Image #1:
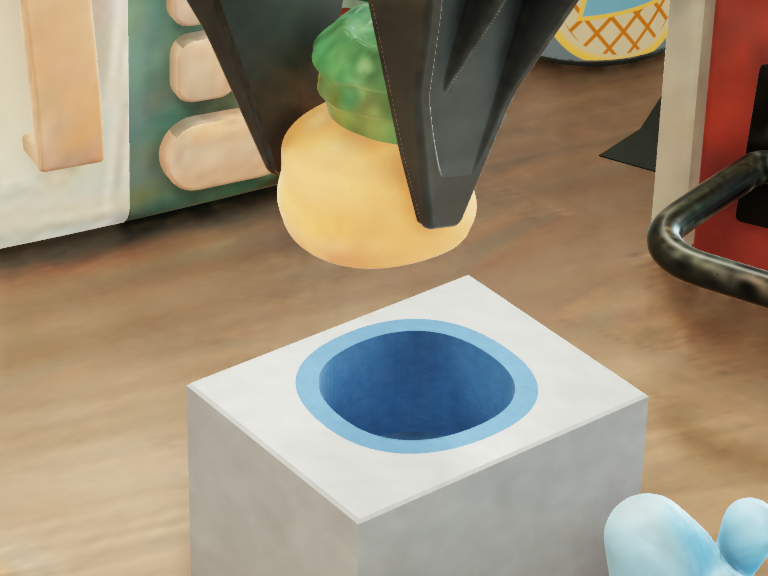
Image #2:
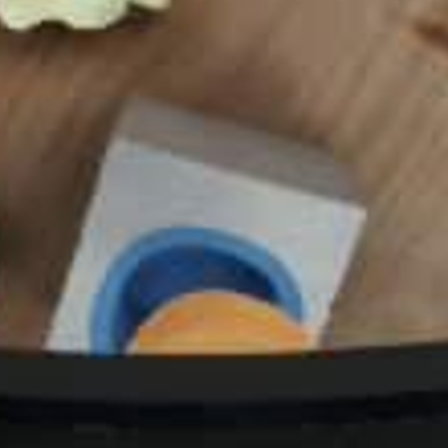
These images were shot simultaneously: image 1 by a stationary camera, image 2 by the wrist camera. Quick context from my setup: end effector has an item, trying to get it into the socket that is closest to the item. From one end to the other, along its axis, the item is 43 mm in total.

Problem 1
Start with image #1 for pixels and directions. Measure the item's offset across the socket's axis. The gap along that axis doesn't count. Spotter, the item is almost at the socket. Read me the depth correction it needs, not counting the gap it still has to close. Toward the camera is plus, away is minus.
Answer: -3 mm
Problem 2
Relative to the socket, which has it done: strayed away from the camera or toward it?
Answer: toward
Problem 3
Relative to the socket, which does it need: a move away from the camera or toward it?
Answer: away
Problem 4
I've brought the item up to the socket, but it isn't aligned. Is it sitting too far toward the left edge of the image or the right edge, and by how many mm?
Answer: The left edge, 9 mm
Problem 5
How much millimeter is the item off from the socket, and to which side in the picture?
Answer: 9 mm to the left
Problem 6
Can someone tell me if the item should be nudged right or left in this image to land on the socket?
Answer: It should be nudged right.
